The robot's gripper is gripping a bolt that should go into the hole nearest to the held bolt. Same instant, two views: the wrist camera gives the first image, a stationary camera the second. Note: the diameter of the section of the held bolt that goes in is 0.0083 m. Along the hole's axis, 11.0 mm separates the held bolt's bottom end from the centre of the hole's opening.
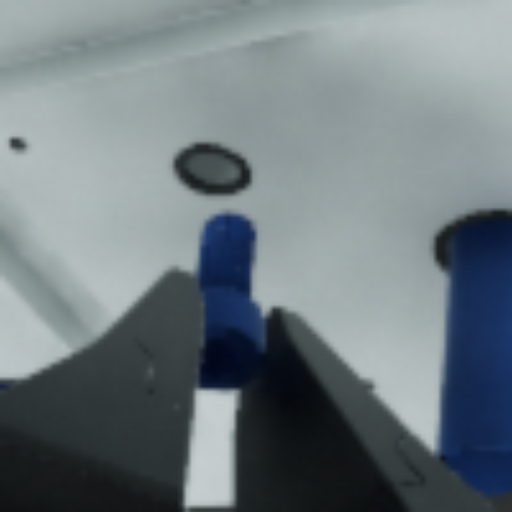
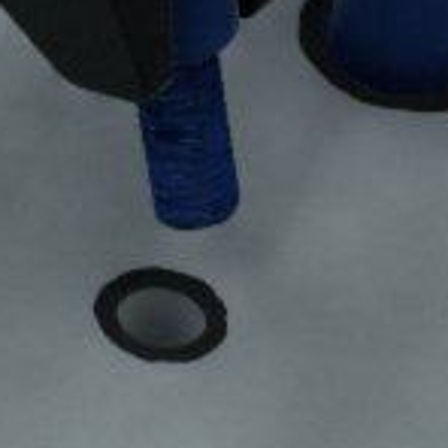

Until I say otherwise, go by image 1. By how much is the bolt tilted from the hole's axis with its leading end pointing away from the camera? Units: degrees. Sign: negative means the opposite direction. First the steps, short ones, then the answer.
If it were straight, the bolt would be seen about 55° from end-on
It's seen about 38° from end-on
Its rear end leans 55 - 38 = 17° toward the camera, so its leading end points away from the camera
Answer: +17
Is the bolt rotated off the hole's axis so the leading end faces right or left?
Left
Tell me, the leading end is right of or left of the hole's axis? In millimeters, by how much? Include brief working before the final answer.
Leading end at [229, 233], hole at [212, 171]
Gap along the axis ≈ 11.0 mm
Pushed straight in, it lands at [240, 177]
Its miss has a component of 28.5 px right
Scale that way ≈ 6.29 px/mm
Offset = 28.5 / 6.29 = 4.5 mm
Answer: Right, 4.5 mm
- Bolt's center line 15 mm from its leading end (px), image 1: [222, 296]
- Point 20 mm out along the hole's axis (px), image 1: [190, 274]
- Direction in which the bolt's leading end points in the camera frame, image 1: [0.08, -0.49, 0.87]
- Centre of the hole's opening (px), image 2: [161, 314]
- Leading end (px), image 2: [198, 208]
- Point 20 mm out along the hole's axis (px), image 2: [188, 170]
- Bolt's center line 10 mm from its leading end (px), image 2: [185, 123]
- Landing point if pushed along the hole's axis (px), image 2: [183, 286]
